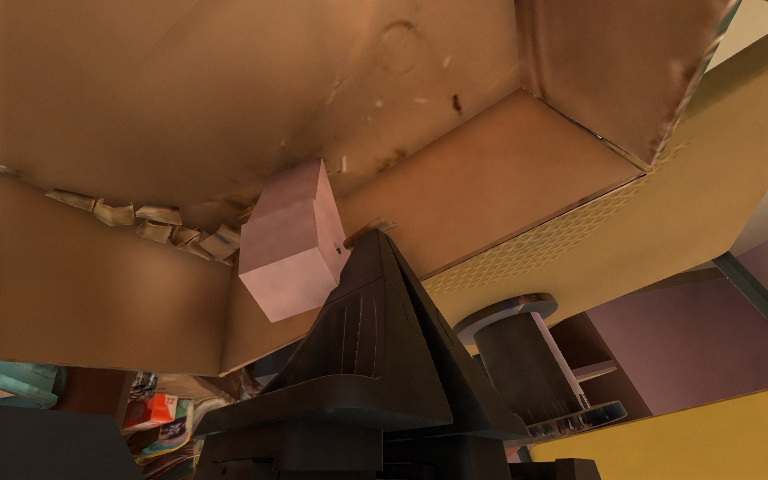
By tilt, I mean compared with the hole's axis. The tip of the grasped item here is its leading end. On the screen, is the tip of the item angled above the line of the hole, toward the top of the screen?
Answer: No
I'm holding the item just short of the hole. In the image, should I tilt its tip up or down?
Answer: Up
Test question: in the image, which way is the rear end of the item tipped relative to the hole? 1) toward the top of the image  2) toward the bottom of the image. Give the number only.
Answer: 1
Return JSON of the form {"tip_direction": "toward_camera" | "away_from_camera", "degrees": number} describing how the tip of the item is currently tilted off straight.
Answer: {"tip_direction": "away_from_camera", "degrees": 8}
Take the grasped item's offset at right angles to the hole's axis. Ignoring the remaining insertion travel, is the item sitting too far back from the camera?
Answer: Yes.
